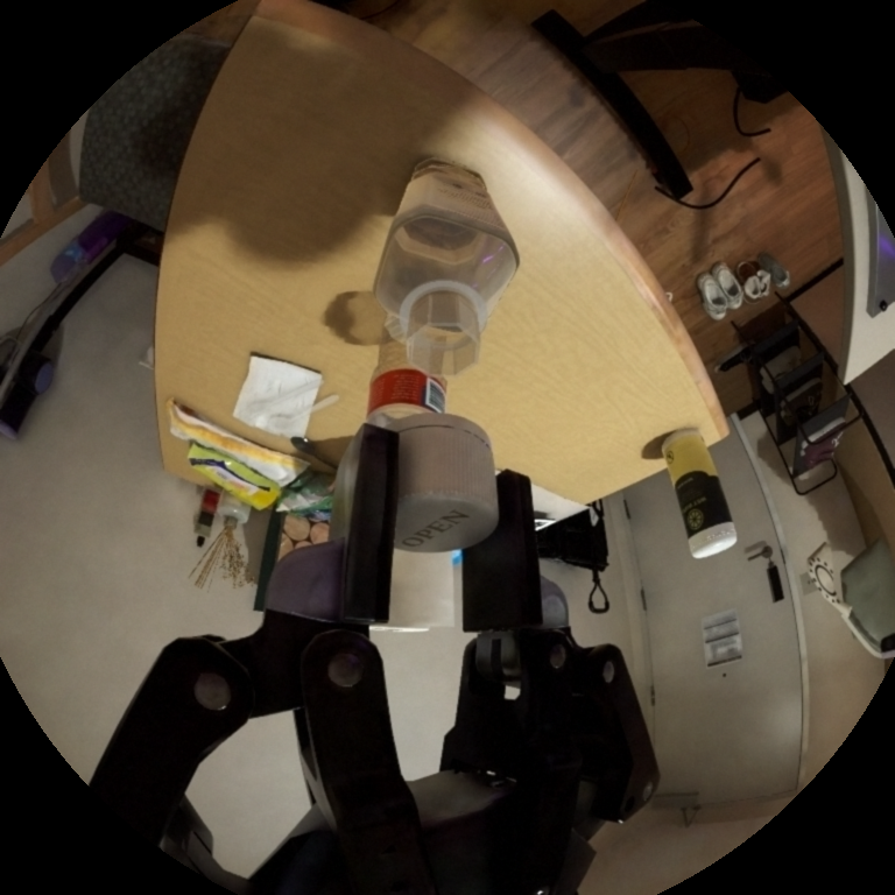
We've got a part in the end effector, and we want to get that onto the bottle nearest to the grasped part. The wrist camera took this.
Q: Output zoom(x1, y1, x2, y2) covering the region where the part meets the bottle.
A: zoom(250, 290, 600, 640)
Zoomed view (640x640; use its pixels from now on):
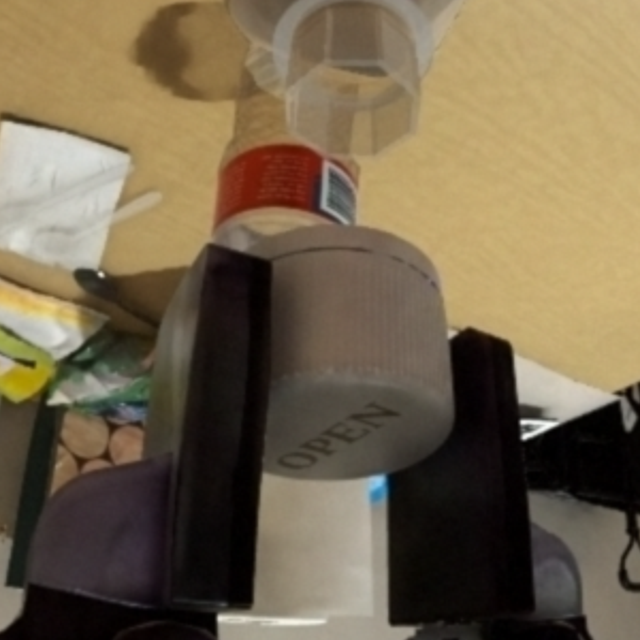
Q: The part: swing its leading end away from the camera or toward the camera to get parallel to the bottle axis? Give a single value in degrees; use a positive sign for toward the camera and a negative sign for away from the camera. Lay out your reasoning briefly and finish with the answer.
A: Leading end at (330, 301)
20 mm back along its center line: (334, 431)
If it were straight, that would be at (327, 437)
The difference has a component of 5.4 px toward the camera
At about 2.74 px/mm, that's 5.4 / 2.74 = 2.0 mm
Its rear end leans asin(2.0 / 20) = 6° that way, so its leading end points away from the camera
Answer: 6
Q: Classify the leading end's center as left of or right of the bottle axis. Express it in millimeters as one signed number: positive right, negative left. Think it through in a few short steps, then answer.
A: Leading end at (330, 301), bottle at (353, 113)
Gap along the axis ≈ 40.4 mm
Pushed straight on, it lands at (335, 110)
Its miss has a component of 18.0 px left
Scale that way ≈ 5.55 px/mm
Offset = 18.0 / 5.55 = 3.2 mm
Answer: -3.2
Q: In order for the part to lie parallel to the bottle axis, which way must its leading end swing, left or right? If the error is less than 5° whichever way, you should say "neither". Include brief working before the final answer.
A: Leading end at (330, 301)
20 mm back along its center line: (334, 431)
If it were straight, that would be at (327, 437)
The difference has a component of 7.4 px right
At about 8.14 px/mm, that's 7.4 / 8.14 = 0.9 mm
Its rear end leans asin(0.9 / 20) = 3° that way, so its leading end points left
Answer: neither
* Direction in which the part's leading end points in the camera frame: [-0.06, -0.78, 0.63]
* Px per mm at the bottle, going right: 5.5
